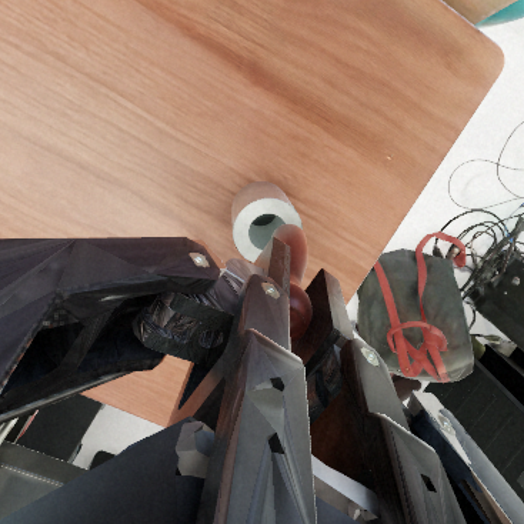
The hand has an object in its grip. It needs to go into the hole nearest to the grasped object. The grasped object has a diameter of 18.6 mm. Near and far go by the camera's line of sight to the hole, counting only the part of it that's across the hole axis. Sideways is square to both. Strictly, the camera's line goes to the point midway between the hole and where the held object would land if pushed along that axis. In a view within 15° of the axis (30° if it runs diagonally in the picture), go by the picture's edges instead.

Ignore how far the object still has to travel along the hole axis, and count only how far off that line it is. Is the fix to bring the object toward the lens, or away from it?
Toward the lens, 6.5 mm.

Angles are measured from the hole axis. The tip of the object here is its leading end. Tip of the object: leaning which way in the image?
Right

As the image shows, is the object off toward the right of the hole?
Yes
